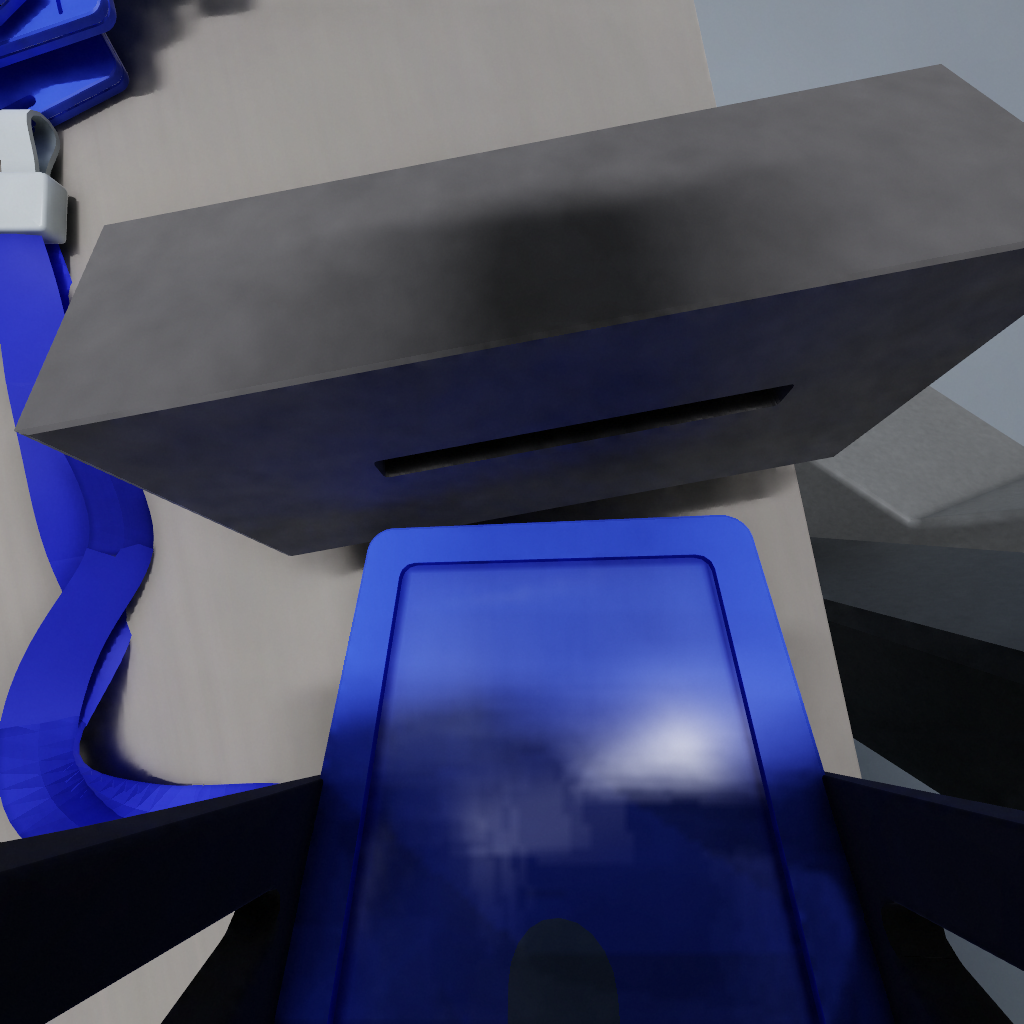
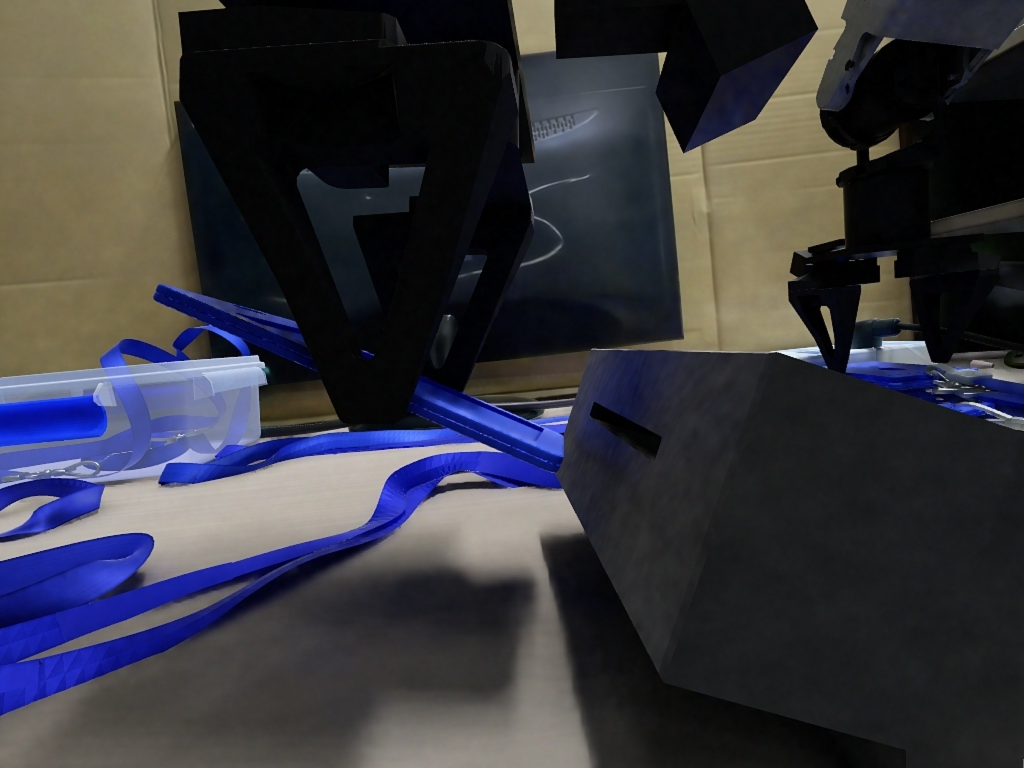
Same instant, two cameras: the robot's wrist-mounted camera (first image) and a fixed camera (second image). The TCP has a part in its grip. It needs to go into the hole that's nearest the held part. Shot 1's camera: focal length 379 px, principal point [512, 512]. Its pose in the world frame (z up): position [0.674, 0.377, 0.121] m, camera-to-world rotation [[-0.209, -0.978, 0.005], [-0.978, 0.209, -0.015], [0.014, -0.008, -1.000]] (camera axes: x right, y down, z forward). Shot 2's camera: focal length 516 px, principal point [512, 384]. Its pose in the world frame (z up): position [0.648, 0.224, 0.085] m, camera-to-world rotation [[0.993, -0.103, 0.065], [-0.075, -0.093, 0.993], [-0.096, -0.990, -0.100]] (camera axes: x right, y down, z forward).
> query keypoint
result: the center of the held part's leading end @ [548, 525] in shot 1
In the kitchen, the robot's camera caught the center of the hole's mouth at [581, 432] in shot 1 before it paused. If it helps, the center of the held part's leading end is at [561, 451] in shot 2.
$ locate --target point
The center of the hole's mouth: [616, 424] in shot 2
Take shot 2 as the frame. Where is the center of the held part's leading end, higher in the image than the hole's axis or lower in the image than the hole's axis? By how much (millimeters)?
11.8 mm lower
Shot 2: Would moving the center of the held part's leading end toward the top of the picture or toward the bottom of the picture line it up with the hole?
Up
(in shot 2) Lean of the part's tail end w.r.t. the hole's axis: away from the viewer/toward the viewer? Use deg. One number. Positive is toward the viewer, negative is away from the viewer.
-9
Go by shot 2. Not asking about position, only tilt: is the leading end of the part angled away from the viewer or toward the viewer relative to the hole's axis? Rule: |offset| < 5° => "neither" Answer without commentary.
Toward
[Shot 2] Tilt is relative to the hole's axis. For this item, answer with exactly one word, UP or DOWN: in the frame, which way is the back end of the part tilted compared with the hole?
UP
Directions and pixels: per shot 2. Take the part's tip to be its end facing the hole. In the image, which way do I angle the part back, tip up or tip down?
Tip up
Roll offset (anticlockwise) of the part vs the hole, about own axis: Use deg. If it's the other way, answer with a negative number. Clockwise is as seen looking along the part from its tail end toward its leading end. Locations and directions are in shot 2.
2
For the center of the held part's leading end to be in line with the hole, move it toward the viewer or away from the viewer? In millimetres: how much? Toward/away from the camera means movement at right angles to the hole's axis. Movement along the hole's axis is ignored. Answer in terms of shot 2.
9.2 mm toward
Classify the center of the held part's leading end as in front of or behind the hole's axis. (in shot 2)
Behind
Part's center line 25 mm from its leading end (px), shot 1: [552, 667]
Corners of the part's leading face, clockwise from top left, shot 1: [376, 527], [739, 512], [730, 523], [385, 536]
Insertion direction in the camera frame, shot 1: [-0.16, -0.90, 0.40]
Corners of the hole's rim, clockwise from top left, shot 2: [593, 401], [662, 437], [653, 462], [589, 416]
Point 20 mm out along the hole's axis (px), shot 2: [547, 403]
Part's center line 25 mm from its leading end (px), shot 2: [483, 417]
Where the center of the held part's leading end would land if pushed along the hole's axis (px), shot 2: [596, 461]
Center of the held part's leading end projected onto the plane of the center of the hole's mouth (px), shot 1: [537, 476]
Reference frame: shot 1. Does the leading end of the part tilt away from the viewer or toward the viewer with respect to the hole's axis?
Away
